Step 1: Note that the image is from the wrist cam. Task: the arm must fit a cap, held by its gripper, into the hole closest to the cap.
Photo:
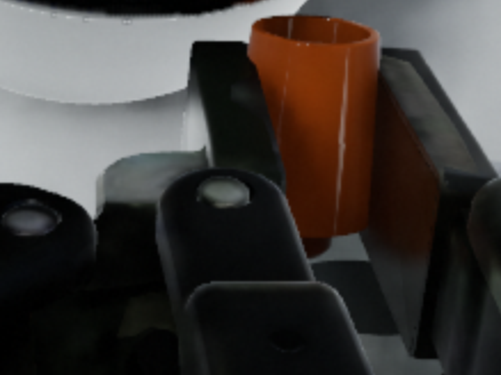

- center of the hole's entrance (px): (365, 295)
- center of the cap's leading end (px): (293, 249)
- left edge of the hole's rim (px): (279, 286)
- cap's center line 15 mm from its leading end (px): (305, 136)
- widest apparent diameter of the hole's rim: 173 px
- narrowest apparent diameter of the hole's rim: 73 px
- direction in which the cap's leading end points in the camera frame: [-0.05, 0.95, 0.30]
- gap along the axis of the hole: 7 mm
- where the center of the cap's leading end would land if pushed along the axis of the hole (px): (290, 296)
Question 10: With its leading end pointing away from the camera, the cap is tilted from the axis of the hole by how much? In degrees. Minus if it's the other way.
-1
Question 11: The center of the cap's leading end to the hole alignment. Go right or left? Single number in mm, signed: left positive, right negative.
-9
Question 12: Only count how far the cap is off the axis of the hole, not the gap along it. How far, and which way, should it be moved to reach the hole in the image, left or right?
9 mm right
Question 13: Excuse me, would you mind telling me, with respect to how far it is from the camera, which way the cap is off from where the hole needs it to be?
Too near the camera
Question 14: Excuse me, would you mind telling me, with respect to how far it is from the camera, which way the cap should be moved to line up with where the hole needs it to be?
Farther from the camera
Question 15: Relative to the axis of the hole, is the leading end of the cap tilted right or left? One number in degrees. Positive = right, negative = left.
-1
